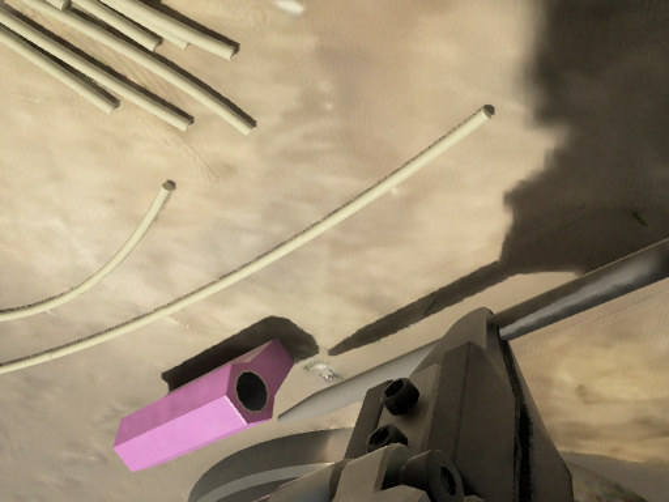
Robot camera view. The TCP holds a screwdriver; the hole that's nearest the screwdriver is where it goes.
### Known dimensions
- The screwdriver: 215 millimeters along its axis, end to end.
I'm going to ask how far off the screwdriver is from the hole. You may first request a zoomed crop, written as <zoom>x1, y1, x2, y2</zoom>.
<zoom>190, 310, 360, 480</zoom>
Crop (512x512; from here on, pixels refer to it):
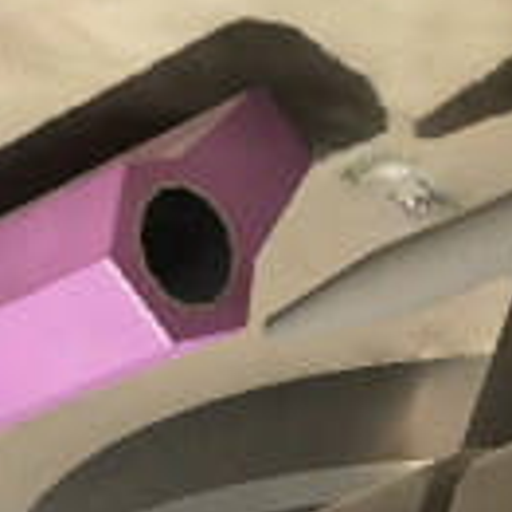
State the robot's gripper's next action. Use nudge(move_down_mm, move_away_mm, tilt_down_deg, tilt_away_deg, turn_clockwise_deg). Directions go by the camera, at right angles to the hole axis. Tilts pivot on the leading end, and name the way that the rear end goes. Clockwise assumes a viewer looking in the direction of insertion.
nudge(-9.4, -4.9, 1, 2, 0)
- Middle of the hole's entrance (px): [187, 245]
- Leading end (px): [272, 331]
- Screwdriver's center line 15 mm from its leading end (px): [394, 280]
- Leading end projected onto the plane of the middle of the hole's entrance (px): [265, 334]
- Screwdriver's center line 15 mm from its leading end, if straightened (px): [399, 280]
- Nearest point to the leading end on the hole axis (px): [194, 241]
